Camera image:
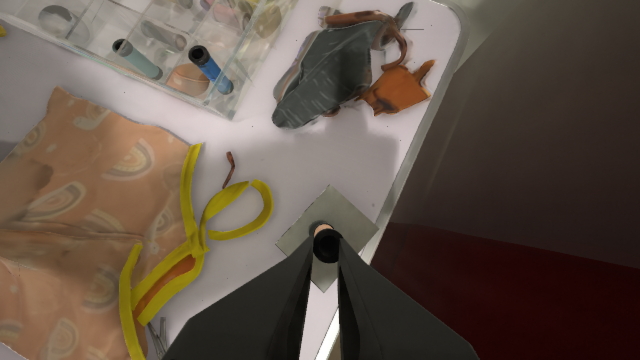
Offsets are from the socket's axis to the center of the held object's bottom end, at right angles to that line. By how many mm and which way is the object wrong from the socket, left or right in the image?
4 mm right

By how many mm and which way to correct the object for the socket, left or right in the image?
4 mm left

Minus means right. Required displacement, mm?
4 mm

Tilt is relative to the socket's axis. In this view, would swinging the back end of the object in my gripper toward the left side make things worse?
No
